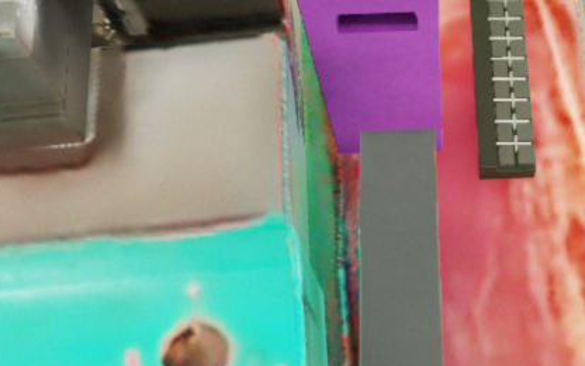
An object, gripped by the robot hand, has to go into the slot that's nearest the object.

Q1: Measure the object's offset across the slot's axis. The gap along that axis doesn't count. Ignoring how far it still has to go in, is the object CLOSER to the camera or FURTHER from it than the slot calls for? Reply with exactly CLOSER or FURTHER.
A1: FURTHER
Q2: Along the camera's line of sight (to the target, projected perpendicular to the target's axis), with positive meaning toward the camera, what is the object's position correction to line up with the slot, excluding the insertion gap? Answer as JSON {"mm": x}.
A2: {"mm": 1.4}
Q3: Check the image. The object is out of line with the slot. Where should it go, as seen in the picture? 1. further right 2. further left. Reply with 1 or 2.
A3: 2
